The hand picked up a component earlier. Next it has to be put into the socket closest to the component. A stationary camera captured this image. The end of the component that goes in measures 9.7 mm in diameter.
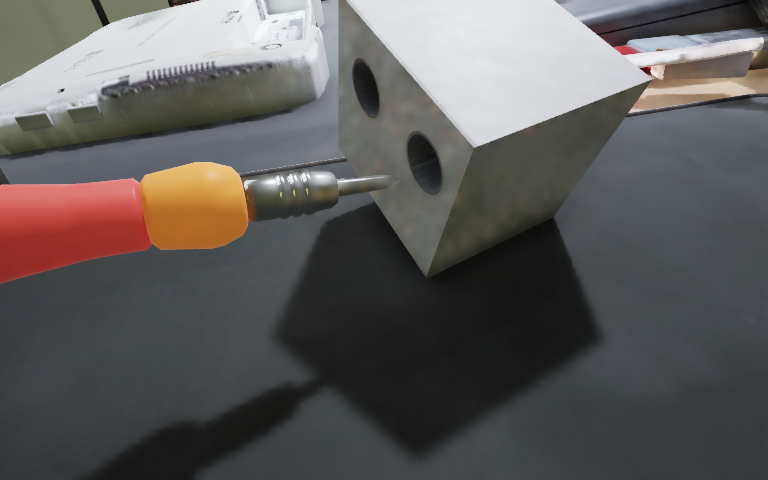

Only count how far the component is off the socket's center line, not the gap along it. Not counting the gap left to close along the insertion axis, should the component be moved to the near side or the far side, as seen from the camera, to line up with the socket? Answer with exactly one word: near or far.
near
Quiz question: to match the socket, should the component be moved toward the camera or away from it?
Toward it
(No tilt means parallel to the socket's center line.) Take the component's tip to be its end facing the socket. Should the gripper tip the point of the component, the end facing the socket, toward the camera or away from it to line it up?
Toward the camera
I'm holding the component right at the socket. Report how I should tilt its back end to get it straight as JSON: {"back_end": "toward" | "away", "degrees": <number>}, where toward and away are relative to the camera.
{"back_end": "away", "degrees": 3}
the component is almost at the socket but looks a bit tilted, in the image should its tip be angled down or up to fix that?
its tip should be angled up.
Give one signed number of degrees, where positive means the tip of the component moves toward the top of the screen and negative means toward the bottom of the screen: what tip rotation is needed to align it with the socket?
12
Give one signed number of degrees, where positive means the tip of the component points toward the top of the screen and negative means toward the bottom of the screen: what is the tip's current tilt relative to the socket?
-12
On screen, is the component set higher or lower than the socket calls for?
lower
